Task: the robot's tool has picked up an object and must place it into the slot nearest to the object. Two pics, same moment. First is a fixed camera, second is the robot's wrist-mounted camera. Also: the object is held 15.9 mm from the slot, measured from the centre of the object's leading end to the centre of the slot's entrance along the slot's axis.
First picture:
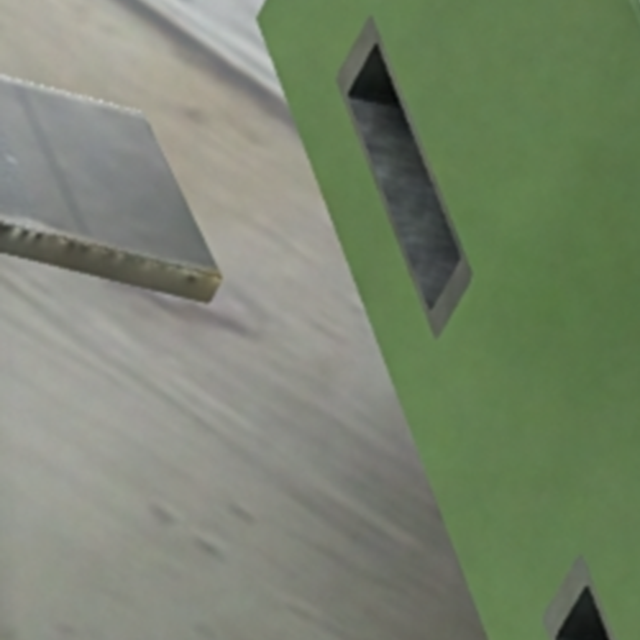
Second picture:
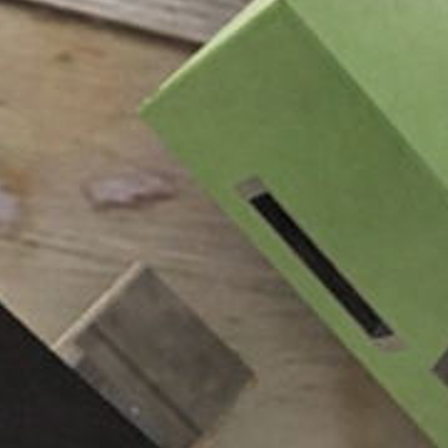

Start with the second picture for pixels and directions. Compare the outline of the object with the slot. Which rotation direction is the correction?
Clockwise
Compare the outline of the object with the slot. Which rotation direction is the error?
Counterclockwise
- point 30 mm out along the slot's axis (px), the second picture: (199, 408)
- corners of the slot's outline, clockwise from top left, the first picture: (376, 40), (461, 258), (430, 313), (346, 94)
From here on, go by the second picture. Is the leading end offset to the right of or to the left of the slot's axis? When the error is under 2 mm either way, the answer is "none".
left
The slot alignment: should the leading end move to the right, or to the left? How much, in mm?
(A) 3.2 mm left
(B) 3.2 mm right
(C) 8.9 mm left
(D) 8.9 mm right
D
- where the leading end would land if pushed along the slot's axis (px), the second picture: (260, 254)
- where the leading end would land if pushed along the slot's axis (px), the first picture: (330, 235)
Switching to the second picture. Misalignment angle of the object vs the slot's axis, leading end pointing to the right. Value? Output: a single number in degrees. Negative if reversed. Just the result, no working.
0
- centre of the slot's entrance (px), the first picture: (403, 175)
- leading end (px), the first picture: (177, 207)
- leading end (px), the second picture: (198, 320)
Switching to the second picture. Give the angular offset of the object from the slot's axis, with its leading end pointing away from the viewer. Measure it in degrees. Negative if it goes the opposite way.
4
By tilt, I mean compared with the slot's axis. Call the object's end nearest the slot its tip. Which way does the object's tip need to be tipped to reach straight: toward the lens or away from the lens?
Toward the lens, by 4°.
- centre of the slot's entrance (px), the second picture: (322, 268)
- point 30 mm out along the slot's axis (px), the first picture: (108, 119)
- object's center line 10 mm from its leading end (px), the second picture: (159, 364)
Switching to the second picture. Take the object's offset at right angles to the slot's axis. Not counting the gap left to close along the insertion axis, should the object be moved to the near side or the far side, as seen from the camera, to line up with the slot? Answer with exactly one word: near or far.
near
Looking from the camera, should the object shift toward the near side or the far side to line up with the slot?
Near side
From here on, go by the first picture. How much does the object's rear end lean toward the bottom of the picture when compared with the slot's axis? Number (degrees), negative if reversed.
-3
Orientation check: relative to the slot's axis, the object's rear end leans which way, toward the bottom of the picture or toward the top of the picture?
up
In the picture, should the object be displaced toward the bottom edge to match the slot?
No
